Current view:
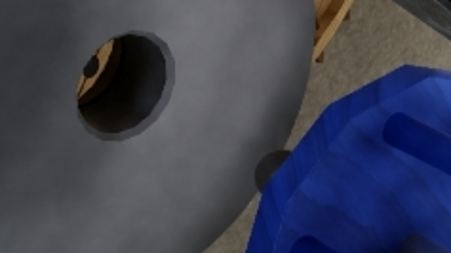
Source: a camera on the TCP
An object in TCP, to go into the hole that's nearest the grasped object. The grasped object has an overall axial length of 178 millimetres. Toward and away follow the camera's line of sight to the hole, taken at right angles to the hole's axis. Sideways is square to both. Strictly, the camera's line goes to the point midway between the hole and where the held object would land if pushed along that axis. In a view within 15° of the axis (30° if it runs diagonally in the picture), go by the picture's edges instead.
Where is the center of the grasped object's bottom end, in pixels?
[264, 166]
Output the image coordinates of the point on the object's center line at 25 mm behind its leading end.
[376, 230]
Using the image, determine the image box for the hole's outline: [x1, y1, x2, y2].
[79, 34, 171, 136]
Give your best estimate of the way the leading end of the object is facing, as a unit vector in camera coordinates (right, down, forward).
[-0.74, -0.35, 0.57]
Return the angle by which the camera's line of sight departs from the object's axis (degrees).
44 deg
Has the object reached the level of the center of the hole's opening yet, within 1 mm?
no
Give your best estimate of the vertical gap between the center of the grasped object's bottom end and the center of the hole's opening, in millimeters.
30.7 mm
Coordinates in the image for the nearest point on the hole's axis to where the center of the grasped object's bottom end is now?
[254, 159]
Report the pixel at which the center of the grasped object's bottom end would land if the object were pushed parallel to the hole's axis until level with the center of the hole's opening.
[137, 94]
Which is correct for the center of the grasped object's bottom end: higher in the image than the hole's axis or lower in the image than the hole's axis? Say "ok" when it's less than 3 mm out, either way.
ok
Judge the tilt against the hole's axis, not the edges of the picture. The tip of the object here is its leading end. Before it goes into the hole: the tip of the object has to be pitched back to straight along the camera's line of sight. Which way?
Toward the lens
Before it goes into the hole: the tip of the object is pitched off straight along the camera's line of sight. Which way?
Away from the lens
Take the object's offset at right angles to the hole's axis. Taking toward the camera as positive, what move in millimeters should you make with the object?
2.7 mm
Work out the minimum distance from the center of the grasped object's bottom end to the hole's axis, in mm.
2.8 mm
